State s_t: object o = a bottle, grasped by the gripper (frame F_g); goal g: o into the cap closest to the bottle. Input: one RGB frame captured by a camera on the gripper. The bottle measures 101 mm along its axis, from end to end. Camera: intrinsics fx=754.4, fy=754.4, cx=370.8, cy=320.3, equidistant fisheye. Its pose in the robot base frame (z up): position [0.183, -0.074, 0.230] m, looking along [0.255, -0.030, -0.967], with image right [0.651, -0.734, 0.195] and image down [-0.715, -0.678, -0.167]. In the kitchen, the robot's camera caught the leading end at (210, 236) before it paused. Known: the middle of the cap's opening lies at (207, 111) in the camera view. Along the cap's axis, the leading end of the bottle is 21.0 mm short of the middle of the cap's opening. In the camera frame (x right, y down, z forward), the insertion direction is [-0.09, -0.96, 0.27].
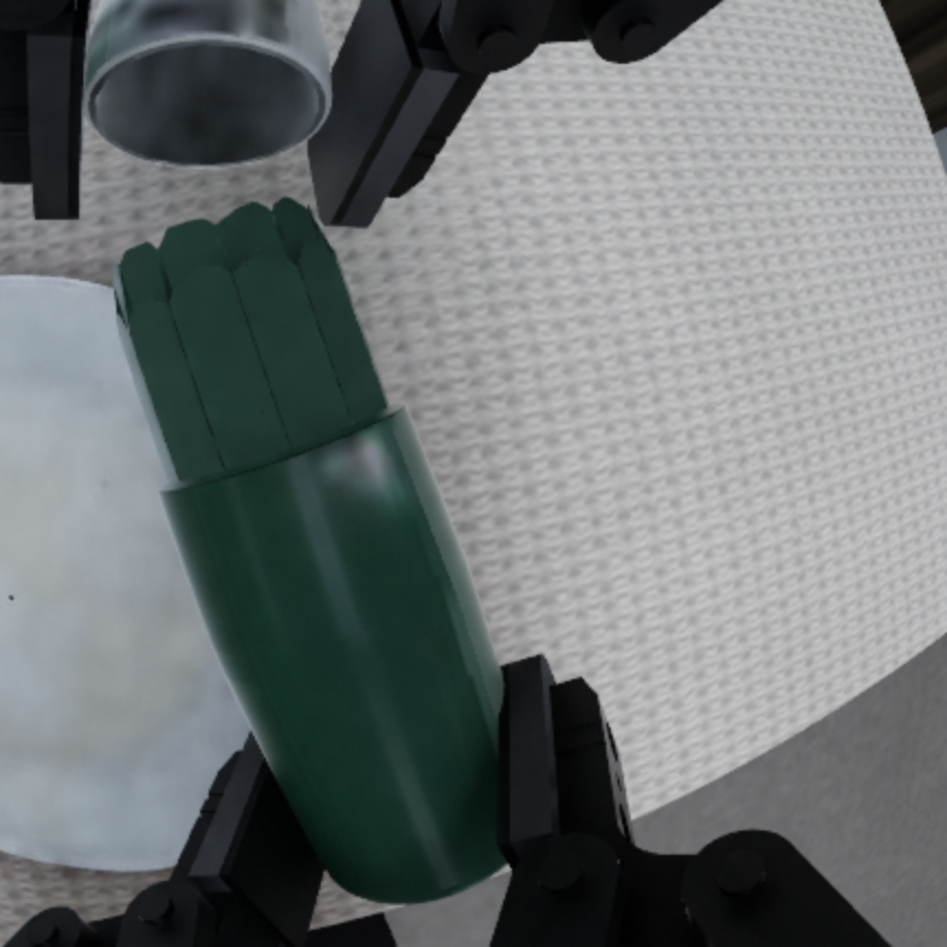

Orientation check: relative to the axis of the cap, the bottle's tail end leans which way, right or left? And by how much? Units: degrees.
16° right
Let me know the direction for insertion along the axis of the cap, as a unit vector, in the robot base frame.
[0.69, 0.71, -0.12]
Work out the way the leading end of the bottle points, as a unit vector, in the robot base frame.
[0.47, 0.88, 0.06]
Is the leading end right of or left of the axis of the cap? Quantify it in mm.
0.3 mm right
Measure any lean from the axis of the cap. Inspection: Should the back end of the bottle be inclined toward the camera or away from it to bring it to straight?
The back end should be inclined 10° toward the camera.
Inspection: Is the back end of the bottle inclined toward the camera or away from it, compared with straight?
The back end is inclined 10° away from the camera.
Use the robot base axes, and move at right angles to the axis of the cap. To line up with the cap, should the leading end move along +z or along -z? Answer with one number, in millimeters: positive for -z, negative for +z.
-0.1
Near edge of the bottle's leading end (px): (215, 207)
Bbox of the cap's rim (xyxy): [96, 44, 316, 163]
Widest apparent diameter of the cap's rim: 221 px
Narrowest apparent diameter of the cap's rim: 119 px
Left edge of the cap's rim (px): (95, 115)
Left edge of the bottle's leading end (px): (109, 269)
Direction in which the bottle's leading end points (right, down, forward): [-0.33, -0.94, 0.04]
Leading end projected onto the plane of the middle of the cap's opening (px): (209, 111)
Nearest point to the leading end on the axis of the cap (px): (208, 236)
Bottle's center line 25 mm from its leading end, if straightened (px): (217, 410)
